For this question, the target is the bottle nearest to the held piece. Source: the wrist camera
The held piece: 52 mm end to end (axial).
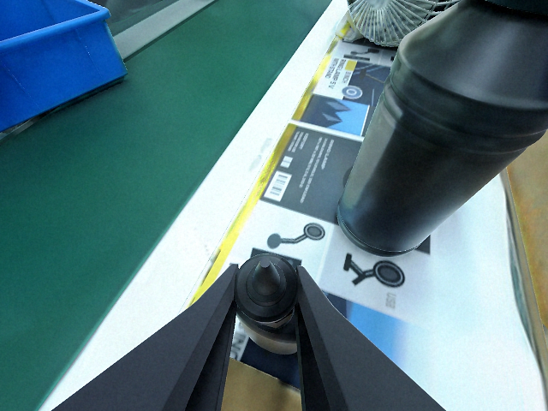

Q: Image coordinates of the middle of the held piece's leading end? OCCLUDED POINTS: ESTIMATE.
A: (266, 290)
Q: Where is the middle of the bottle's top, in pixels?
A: (273, 298)
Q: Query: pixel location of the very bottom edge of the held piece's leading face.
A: (266, 323)
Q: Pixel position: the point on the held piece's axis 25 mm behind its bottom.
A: (266, 281)
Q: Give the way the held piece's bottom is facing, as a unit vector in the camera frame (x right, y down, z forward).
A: [-0.02, 0.45, 0.89]
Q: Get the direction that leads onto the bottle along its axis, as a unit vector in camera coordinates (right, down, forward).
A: [-0.01, 0.57, 0.82]
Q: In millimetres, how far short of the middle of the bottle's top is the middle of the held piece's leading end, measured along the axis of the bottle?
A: Unclear from nearly end-on: about 0 to 8 mm. A look from the side would help.
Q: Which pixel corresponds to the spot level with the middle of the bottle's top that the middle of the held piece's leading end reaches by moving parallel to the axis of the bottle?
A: (266, 294)
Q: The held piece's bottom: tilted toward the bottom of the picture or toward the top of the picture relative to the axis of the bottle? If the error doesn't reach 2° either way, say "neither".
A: Up
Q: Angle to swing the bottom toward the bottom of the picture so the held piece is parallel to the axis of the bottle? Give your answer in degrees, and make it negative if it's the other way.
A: 8
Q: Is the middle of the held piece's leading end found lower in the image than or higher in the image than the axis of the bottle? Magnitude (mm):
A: 1.9 mm higher
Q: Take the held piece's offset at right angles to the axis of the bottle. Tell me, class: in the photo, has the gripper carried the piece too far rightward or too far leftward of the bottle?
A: It has carried it too far leftward.
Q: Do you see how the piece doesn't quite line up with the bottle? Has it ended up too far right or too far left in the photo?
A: It's ended up too far left.
